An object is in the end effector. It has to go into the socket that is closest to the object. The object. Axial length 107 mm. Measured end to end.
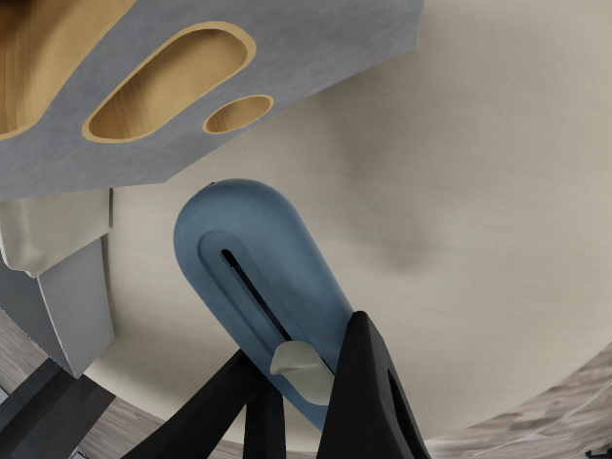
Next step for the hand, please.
Swing the object's tail end 9° to the left and 12° toward the viewer, pivoting on its leading end. Shift the object 10.3 mm toward the viewer. Then guide it straight in.
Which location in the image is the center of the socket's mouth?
(163, 91)
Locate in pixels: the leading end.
(202, 188)
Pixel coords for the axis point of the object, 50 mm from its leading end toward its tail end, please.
(312, 352)
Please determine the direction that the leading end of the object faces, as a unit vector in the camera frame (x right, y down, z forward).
[-0.47, -0.83, -0.28]
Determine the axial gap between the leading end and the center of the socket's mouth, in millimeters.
19.3 mm
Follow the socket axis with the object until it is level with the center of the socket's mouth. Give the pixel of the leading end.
(174, 112)
